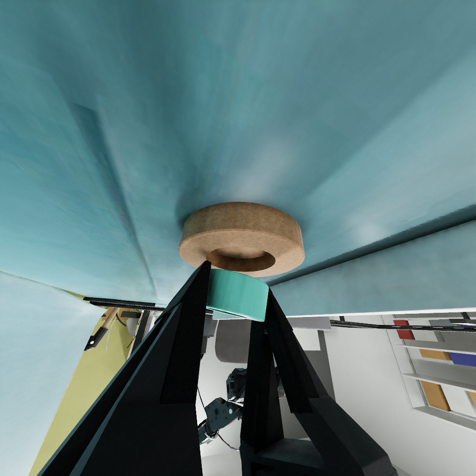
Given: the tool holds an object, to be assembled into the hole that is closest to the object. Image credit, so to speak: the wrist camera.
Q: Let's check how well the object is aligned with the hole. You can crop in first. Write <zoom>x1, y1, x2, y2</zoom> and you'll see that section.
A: <zoom>170, 200, 340, 370</zoom>
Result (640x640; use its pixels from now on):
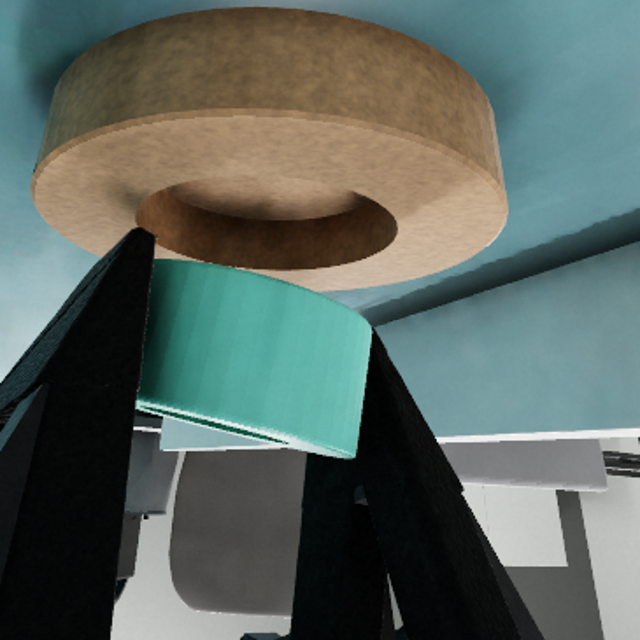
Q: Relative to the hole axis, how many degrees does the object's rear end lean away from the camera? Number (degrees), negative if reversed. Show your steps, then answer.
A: If it were straight, the object would be seen about 76° from end-on
It's seen about 78° from end-on
Its rear end leans 78 - 76 = 2° further from the camera, so its leading end points nearer to the camera
So: +2
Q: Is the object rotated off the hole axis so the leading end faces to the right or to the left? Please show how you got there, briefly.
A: Leading end at [243, 303]
10 mm back along its center line: [229, 365]
If it were straight, that would be at [239, 366]
The difference has a component of 10.4 px to the left
At about 6.25 px/mm, that's 10.4 / 6.25 = 1.7 mm
Its rear end leans asin(1.7 / 10) = 10° that way, so its leading end points to the right
So: right
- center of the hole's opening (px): [265, 231]
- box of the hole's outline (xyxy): [135, 175, 398, 270]
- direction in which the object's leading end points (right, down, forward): [0.22, -0.86, 0.45]
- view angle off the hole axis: 70°
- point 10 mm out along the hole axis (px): [262, 286]
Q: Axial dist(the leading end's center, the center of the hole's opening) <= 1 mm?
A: no
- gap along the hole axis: 13.4 mm
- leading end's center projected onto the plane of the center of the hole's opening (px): [248, 228]
